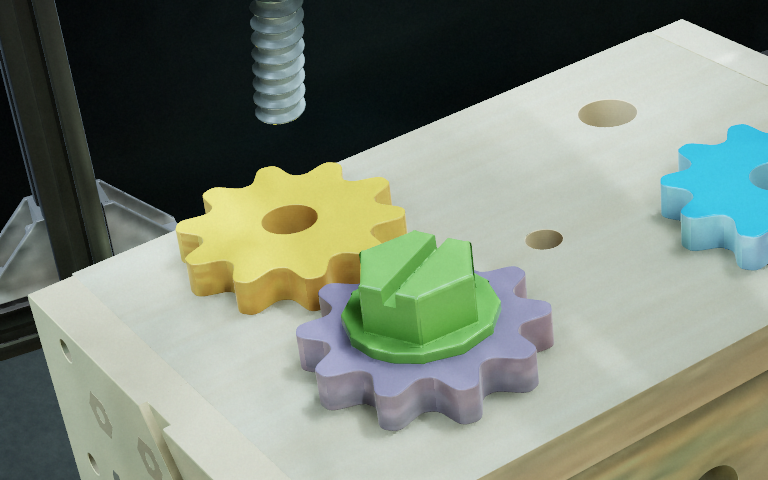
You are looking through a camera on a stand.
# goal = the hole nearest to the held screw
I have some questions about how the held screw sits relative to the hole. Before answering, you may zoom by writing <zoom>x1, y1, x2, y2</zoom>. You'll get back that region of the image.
<zoom>100, 0, 510, 410</zoom>
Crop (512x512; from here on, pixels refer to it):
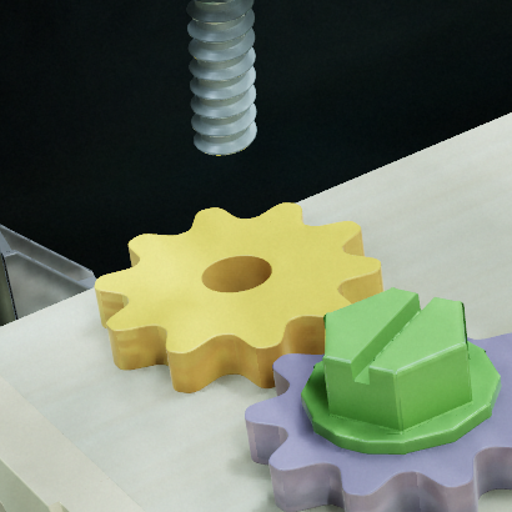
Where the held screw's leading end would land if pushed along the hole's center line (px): (245, 280)
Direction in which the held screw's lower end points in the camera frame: [-0.01, 0.76, 0.65]
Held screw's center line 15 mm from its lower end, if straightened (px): (211, 67)
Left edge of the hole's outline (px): (201, 278)
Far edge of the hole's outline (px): (233, 255)
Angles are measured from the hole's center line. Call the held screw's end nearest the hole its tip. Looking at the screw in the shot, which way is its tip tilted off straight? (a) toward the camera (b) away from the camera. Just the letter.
b
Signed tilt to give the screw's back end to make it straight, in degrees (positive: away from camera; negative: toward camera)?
+9.9°
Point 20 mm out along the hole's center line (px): (222, 180)
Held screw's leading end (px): (223, 142)
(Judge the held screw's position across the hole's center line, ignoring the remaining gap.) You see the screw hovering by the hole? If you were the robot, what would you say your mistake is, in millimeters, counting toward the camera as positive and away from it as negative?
+3.1 mm
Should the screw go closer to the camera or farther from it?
Farther
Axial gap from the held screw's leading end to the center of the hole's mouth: 29.3 mm
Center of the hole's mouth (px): (236, 273)
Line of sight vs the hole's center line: 59.5 deg
